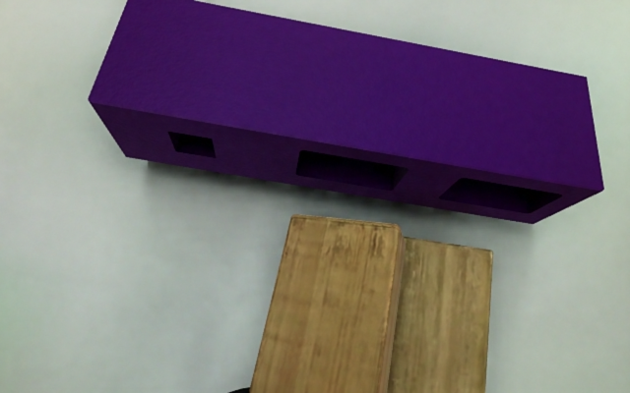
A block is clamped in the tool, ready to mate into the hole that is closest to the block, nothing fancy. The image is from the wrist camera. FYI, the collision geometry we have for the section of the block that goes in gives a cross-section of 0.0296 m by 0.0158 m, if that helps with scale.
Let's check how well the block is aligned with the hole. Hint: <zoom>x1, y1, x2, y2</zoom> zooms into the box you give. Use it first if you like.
<zoom>170, 33, 530, 393</zoom>
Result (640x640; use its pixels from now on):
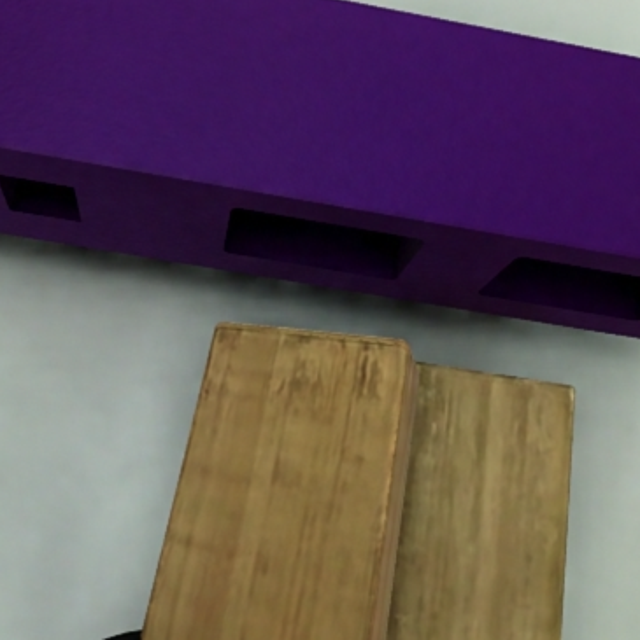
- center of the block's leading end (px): (319, 345)
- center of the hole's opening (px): (319, 246)
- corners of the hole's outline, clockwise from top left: (231, 206), (427, 240), (394, 280), (222, 251)
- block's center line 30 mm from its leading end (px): (282, 547)
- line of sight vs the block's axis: 73°
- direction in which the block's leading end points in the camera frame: [0.20, -0.91, 0.35]
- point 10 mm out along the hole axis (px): (313, 303)
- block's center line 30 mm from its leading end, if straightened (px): (299, 550)
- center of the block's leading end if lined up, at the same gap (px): (309, 343)
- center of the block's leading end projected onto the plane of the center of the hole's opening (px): (328, 248)

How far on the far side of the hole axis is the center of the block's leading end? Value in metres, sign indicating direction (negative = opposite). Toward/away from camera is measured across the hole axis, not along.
0.0005

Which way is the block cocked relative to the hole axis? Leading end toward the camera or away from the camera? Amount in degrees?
toward, 1°

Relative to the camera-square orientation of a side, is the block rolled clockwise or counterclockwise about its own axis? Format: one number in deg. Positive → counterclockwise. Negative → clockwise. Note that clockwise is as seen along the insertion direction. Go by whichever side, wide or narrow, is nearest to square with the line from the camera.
15

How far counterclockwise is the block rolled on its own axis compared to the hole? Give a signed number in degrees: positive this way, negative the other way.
24

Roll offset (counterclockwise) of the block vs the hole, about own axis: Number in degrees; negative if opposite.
24
